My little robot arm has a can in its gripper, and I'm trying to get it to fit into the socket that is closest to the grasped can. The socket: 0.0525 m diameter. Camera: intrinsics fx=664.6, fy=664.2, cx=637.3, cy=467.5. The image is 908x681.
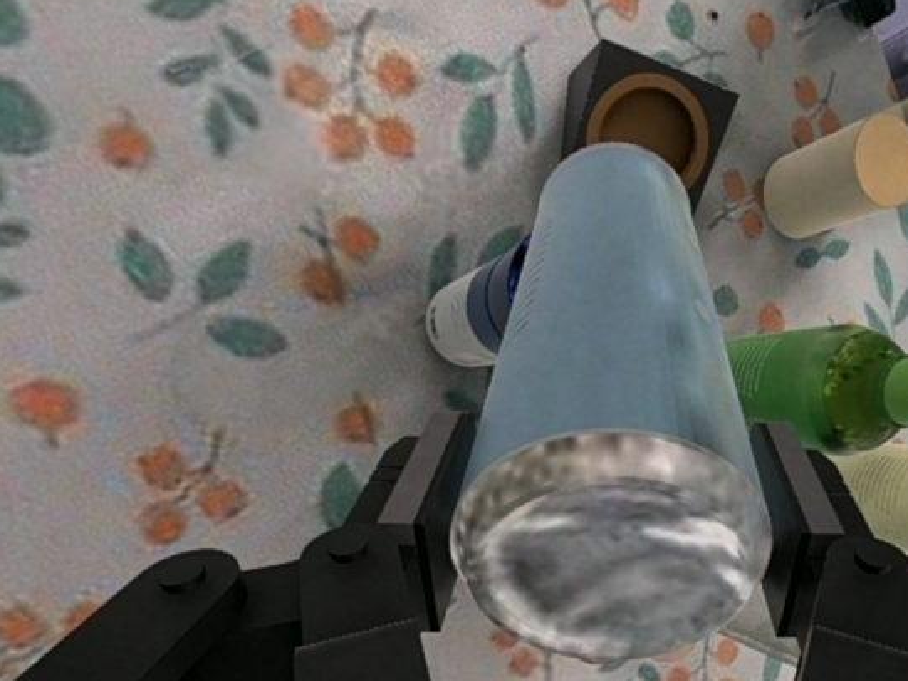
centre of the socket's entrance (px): (647, 143)
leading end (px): (614, 222)
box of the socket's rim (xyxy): [597, 87, 697, 196]
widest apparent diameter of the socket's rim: 110 px
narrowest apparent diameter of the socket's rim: 99 px
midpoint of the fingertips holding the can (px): (613, 465)
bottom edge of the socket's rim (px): (647, 196)
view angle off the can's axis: 22°
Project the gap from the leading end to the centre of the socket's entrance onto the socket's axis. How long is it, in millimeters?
Unclear from nearly end-on: probably 146 to 186 mm. A look from the side would settle it.
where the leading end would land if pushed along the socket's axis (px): (611, 149)
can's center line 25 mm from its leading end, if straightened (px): (615, 243)
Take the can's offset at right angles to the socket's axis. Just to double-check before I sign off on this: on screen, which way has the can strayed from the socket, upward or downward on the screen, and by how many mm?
Downward, 2.6 mm
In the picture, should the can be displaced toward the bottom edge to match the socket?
No
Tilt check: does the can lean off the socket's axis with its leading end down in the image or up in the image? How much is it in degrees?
8° up
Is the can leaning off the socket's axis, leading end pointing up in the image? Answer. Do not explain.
yes
